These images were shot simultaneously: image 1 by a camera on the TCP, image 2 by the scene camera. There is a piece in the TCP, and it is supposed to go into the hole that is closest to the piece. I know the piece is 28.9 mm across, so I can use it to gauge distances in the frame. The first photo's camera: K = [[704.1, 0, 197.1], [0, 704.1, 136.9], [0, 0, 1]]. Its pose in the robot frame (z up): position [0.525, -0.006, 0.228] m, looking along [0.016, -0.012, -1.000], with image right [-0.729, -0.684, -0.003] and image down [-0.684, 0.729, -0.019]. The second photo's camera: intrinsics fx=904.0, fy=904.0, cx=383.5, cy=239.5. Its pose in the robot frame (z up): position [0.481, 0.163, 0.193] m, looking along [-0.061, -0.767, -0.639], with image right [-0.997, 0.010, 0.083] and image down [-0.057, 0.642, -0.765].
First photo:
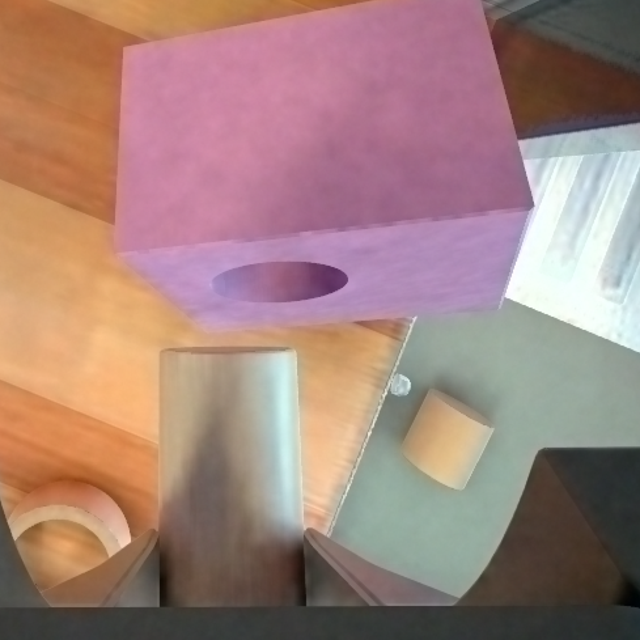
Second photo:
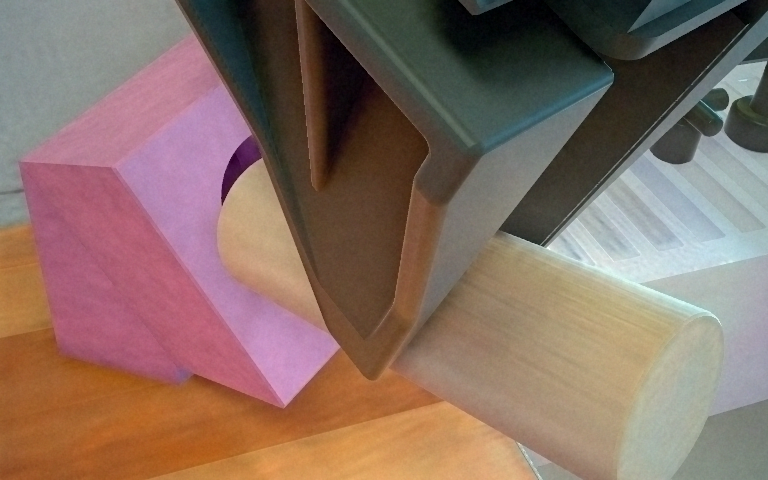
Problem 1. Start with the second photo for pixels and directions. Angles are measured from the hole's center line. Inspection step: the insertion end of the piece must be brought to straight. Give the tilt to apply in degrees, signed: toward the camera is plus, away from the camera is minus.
-7°
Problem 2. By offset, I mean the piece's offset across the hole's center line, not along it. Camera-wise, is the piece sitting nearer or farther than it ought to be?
nearer
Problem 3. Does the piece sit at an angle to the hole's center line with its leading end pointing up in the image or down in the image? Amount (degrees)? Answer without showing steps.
Up, 13°
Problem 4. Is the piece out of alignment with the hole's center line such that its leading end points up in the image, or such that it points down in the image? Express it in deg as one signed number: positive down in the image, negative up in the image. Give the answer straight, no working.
-13
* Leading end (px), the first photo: (227,348)
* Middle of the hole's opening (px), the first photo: (278,283)
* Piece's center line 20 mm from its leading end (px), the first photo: (229,450)
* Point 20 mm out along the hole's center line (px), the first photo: (285,377)
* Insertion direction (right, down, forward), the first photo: [-0.01, -0.88, 0.48]
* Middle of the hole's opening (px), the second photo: (281,195)
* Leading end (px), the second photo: (274,220)
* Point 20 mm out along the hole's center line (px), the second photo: (337,200)
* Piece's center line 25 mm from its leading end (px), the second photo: (359,260)
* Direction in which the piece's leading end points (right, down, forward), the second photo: [-0.70, -0.31, 0.65]
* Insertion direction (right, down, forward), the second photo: [-0.66, -0.09, 0.75]
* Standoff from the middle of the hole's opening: 14 mm
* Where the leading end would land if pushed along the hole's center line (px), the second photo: (237,215)
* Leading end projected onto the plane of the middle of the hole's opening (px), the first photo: (225,284)
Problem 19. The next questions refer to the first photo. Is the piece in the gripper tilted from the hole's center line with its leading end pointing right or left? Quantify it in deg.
Right, 1°
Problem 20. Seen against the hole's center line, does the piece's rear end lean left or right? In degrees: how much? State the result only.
Left, 1°
